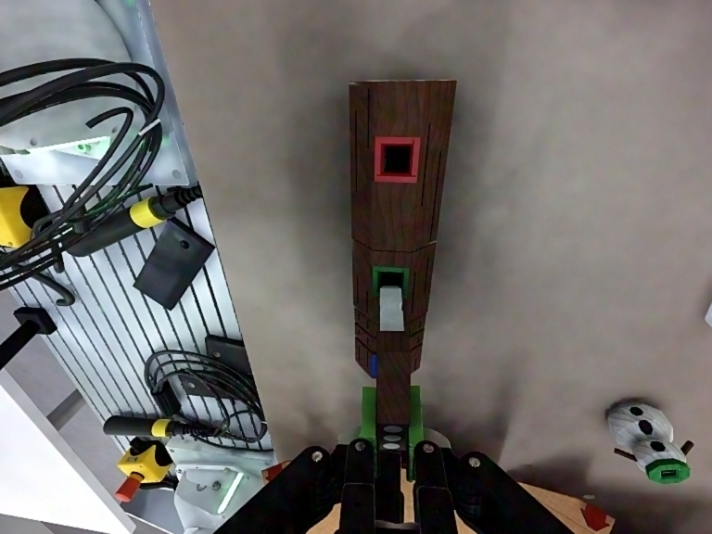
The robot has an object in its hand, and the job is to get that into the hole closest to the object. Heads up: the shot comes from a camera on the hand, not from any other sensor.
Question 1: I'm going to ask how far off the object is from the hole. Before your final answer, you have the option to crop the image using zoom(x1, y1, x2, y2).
zoom(330, 250, 430, 350)
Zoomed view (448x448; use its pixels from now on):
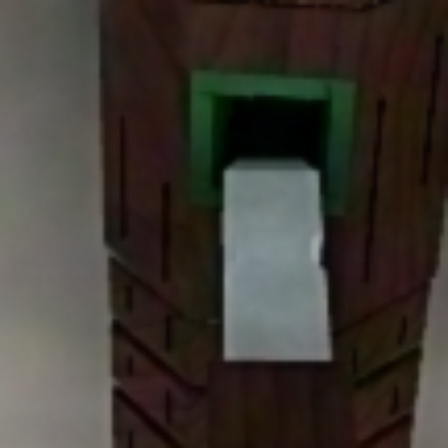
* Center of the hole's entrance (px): [269, 145]
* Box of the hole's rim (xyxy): [214, 95, 327, 193]
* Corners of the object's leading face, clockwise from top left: [231, 154], [308, 154], [305, 204], [230, 204]
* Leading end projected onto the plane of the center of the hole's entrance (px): [269, 173]
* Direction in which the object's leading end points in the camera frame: [0.05, -0.71, 0.71]
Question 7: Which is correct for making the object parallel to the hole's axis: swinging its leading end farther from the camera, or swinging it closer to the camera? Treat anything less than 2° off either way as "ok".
Farther
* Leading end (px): [268, 180]
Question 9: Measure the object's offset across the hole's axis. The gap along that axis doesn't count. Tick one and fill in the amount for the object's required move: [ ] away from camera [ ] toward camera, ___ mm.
Toward camera, 4.5 mm
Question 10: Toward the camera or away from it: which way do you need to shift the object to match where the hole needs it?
Toward
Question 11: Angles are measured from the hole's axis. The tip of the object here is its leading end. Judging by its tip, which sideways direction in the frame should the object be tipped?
Right
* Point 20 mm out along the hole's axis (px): [259, 235]
